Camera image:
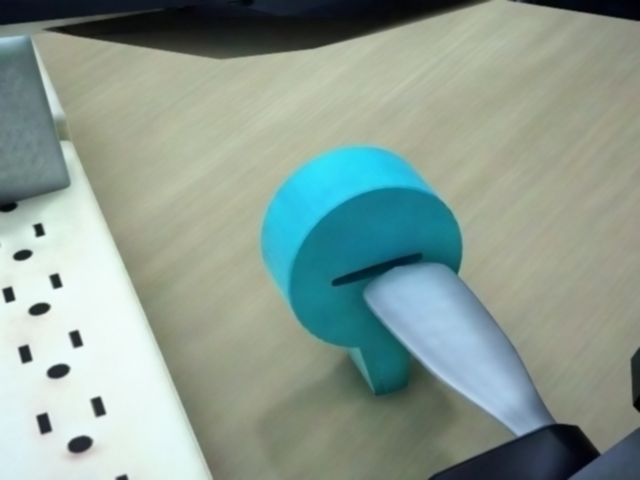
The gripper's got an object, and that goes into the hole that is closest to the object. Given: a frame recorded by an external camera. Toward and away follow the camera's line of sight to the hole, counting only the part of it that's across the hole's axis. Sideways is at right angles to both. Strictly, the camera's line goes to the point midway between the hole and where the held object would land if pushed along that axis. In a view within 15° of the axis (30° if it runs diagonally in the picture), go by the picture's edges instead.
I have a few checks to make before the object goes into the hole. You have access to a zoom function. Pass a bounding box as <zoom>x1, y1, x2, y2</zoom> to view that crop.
<zoom>240, 130, 540, 430</zoom>
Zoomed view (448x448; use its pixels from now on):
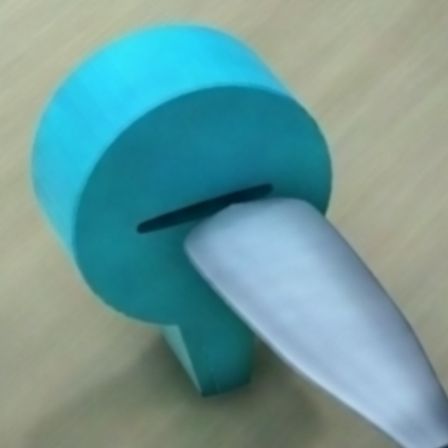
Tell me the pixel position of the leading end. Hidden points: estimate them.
(233,208)
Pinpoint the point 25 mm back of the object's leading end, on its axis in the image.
(303,295)
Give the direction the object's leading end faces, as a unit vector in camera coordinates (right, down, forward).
[-0.37, -0.50, 0.78]
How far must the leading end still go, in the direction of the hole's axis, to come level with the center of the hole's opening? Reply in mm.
2.9 mm
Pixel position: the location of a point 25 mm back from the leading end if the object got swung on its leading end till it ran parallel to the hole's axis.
(297,291)
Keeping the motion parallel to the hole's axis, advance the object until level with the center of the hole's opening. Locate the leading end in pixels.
(226,199)
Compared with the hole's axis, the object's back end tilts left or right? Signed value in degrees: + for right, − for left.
1
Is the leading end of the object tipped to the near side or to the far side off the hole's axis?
near side
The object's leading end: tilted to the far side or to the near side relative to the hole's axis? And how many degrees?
3° to the near side
